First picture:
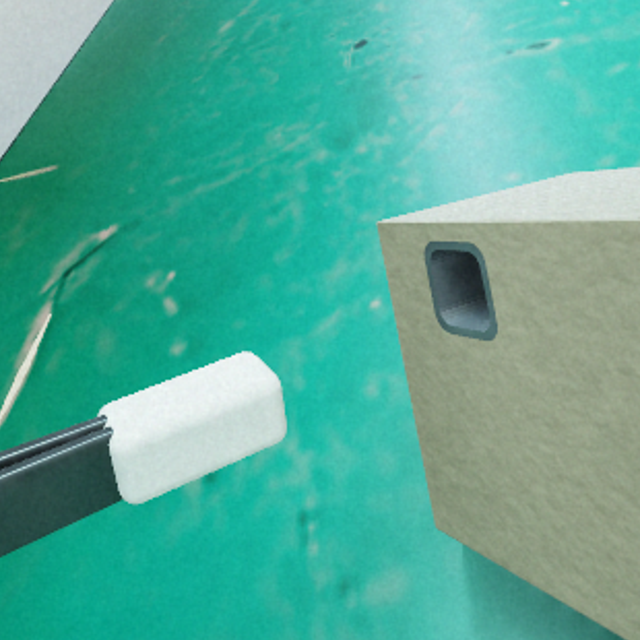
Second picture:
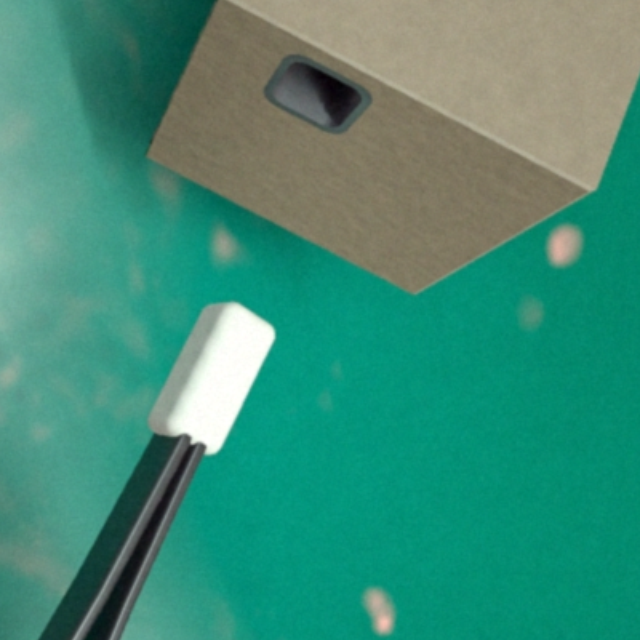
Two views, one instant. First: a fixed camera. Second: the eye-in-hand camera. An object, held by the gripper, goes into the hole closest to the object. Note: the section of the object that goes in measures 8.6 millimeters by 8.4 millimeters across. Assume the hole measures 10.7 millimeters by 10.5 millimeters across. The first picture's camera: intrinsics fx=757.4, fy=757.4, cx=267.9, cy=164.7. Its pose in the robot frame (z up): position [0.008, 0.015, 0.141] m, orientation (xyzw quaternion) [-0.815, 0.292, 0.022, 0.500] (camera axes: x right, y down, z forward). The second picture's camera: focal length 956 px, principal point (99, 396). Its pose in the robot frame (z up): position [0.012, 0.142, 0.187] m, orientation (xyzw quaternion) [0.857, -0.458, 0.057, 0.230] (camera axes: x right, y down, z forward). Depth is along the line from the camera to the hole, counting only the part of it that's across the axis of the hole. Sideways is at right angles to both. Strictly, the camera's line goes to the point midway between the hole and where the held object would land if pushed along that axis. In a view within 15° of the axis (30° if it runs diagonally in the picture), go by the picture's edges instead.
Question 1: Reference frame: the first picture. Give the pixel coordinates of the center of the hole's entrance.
(458, 289)
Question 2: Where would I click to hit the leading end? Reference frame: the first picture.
(272, 391)
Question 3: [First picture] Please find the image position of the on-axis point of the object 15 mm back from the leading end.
(145, 443)
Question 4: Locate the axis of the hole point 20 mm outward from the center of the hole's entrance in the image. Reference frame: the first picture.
(331, 329)
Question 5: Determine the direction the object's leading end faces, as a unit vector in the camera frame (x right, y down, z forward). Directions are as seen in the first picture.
[0.89, -0.25, 0.39]
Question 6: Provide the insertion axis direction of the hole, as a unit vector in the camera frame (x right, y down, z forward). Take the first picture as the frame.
[0.89, -0.18, 0.42]
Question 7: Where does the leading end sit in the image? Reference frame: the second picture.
(242, 314)
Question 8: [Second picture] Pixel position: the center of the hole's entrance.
(315, 96)
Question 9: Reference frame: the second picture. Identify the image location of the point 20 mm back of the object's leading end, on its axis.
(174, 449)
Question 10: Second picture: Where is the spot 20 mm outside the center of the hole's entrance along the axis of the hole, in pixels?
(257, 222)
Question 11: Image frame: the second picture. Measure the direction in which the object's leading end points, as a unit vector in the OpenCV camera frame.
[0.46, -0.88, 0.15]
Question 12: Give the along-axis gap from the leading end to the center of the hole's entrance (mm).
30.7
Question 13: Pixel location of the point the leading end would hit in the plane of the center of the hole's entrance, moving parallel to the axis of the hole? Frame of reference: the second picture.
(330, 121)
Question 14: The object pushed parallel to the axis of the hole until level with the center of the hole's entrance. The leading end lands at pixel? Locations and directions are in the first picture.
(483, 319)
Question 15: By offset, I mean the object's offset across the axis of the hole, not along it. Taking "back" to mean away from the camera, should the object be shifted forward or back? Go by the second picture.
forward
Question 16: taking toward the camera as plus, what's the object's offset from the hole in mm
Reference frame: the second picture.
-4.2 mm
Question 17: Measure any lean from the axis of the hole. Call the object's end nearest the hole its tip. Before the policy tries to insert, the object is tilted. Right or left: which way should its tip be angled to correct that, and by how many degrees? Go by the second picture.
Left, 2 degrees
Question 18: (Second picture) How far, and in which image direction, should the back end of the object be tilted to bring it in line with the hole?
2° to the right
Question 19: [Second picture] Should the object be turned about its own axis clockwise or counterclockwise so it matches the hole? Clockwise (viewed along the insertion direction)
Counterclockwise
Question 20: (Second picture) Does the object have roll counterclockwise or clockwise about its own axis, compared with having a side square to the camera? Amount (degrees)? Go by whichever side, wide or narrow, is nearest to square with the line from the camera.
25° clockwise
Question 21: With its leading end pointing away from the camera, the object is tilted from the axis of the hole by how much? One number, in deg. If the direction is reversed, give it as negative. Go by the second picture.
-4
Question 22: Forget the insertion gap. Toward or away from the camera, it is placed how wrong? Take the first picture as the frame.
Too much toward the camera
